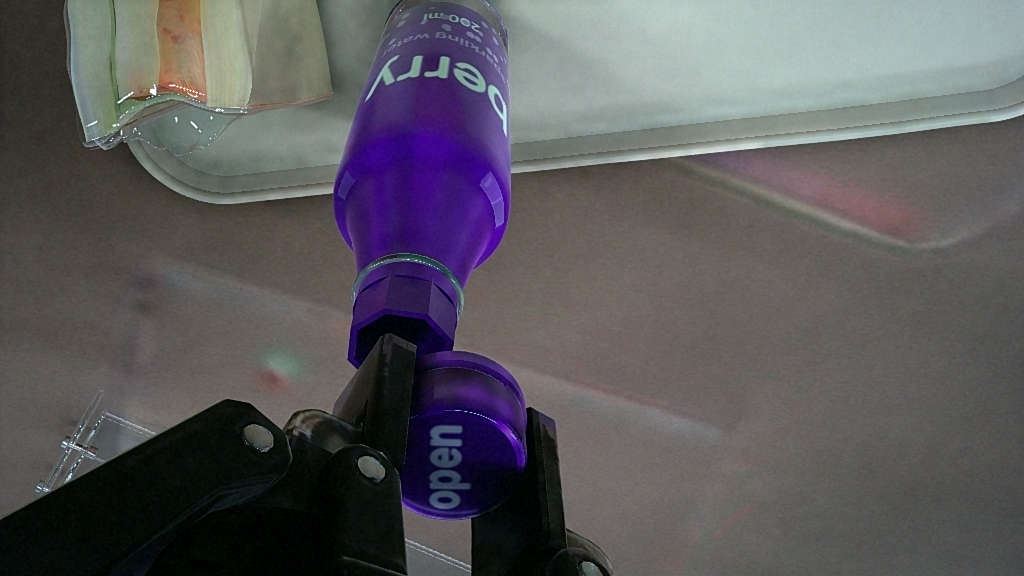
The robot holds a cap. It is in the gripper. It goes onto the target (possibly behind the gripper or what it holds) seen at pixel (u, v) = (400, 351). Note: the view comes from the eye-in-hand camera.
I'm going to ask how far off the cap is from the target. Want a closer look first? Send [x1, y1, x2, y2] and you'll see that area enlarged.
[280, 170, 630, 520]
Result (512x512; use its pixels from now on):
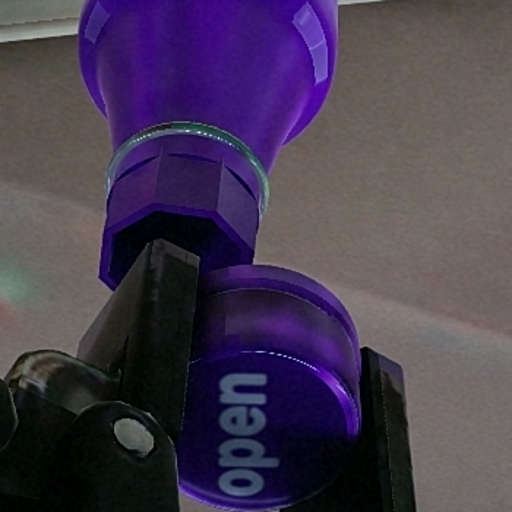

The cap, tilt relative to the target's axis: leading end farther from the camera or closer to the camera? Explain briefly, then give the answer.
Leading end at (254, 354)
10 mm back along its center line: (252, 398)
If it were straight, that would be at (250, 407)
The difference has a component of 8.3 px closer to the camera
At about 5.28 px/mm, that's 8.3 / 5.28 = 1.6 mm
Its back end leans asin(1.6 / 10) = 9° that way, so its leading end points farther from the camera
Answer: Farther

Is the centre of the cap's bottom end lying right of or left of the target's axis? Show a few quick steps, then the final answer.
Leading end at (254, 354), target at (176, 265)
Gap along the axis ≈ 17.7 mm
Pushed straight on, it lands at (260, 270)
Its miss has a component of 83.6 px right
Scale that way ≈ 6.7 px/mm
Offset = 83.6 / 6.7 = 12.5 mm
Answer: Right
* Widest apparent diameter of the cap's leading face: 211 px
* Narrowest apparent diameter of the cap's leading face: 172 px
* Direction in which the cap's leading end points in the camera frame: [-0.04, -0.46, 0.89]
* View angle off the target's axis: 41°
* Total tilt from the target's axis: 9°
